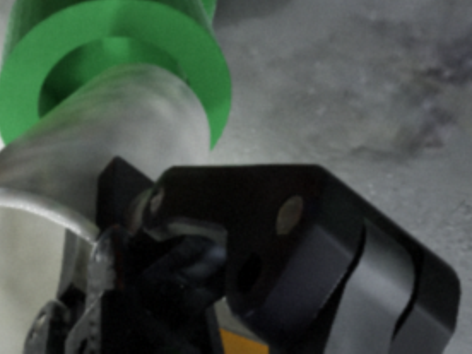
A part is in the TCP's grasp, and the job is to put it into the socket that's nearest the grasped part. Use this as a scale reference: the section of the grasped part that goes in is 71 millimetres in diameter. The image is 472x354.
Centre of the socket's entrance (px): [115, 104]
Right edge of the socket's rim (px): [190, 92]
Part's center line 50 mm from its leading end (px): [112, 182]
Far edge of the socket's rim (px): [124, 167]
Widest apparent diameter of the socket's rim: 154 px
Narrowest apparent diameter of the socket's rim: 130 px
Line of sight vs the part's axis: 27°
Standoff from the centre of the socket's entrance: 17.8 mm
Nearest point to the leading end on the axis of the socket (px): [118, 129]
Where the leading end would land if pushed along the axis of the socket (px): [137, 106]
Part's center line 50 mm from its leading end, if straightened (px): [155, 215]

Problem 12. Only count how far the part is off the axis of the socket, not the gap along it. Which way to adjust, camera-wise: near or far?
Near.

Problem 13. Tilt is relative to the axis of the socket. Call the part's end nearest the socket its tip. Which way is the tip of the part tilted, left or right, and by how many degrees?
Right, 17 degrees

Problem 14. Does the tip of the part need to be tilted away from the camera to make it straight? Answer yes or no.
no

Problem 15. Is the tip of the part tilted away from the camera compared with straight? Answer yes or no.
yes
